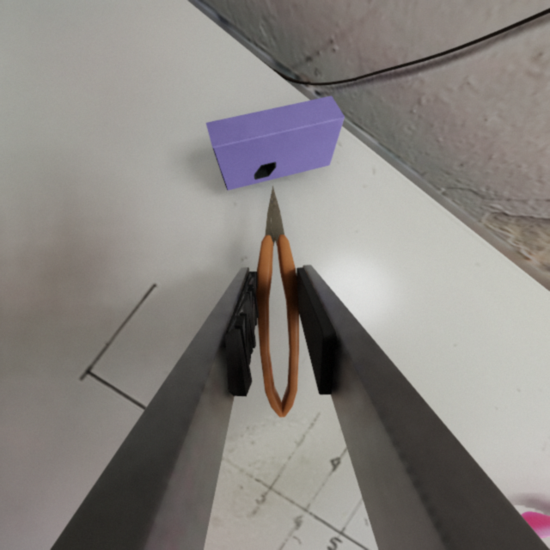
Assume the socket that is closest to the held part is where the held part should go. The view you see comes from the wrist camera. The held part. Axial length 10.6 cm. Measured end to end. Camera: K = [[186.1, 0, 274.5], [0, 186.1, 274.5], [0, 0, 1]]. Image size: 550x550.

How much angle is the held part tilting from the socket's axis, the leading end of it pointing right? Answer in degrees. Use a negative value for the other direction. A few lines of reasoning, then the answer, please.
Leading end at [272, 186]
50 mm back along its center line: [277, 284]
If it were straight, that would be at [306, 275]
The difference has a component of 31.6 px left
At about 2.22 px/mm, that's 31.6 / 2.22 = 14.2 mm
Its rear end leans asin(14.2 / 50) = 16° that way, so its leading end points right
So: +16
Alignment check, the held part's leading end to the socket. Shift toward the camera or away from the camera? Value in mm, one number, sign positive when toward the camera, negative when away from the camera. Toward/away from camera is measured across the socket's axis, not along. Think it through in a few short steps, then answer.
Leading end at [272, 186], socket at [265, 171]
Gap along the axis ≈ 12.5 mm
Pushed straight in, it lands at [265, 168]
Its miss has a component of 2.1 px toward the camera
Scale that way ≈ 1.55 px/mm
Offset = 2.1 / 1.55 = 1.4 mm
So: -1.4
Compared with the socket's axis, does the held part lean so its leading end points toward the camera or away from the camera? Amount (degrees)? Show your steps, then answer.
If it were straight, the held part would be seen about 48° from end-on
It's seen about 57° from end-on
Its rear end leans 57 - 48 = 9° away from the camera, so its leading end points toward the camera
So: toward, 9 degrees
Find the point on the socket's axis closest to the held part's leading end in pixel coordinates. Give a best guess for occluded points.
[271, 188]
